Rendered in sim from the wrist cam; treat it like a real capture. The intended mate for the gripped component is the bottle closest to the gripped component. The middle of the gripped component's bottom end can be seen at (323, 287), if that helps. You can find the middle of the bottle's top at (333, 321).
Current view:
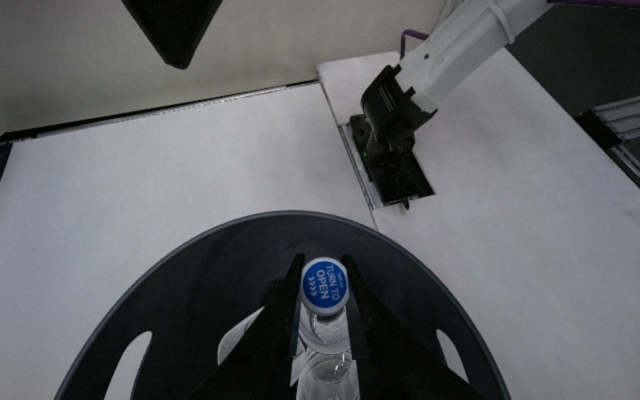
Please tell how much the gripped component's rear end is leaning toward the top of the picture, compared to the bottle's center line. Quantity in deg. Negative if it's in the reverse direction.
+9.3
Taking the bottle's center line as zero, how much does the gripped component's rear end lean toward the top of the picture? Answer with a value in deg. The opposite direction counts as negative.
+9.3
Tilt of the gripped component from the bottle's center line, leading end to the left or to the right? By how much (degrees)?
0.6° left
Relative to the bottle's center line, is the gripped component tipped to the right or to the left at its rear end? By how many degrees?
0.6° right
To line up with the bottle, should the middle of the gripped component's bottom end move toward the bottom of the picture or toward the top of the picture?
down
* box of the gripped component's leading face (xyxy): [299, 262, 348, 316]
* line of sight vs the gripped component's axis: 8.4°
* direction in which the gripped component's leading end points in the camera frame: [-0.02, 0.52, 0.85]
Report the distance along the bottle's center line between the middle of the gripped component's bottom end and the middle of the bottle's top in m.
Hard to tell when looking along the axis: probably 0.0000 to 0.0110 m. A side view would help.
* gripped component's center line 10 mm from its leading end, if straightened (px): (324, 288)
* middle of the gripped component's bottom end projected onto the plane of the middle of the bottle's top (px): (323, 287)
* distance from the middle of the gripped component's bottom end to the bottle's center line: 0.0201 m
